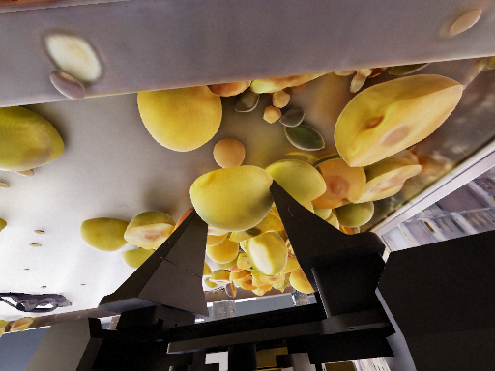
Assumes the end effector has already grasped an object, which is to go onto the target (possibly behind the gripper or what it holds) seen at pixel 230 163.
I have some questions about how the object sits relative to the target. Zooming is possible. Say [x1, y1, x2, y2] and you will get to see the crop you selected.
[160, 140, 280, 260]
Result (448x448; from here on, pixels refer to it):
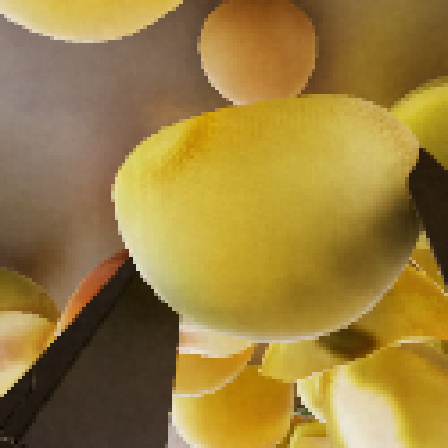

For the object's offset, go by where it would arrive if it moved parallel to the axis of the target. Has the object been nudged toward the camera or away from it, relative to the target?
Toward it

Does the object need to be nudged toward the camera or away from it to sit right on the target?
Away from it

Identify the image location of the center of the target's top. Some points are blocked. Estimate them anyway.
(262, 86)

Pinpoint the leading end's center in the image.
(272, 190)

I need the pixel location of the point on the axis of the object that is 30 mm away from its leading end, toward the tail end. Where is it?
(287, 323)

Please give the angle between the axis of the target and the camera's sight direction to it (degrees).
45 degrees

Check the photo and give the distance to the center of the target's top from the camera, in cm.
16.2 cm

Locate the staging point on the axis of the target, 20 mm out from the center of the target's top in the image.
(268, 149)

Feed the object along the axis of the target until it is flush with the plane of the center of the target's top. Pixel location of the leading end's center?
(261, 76)
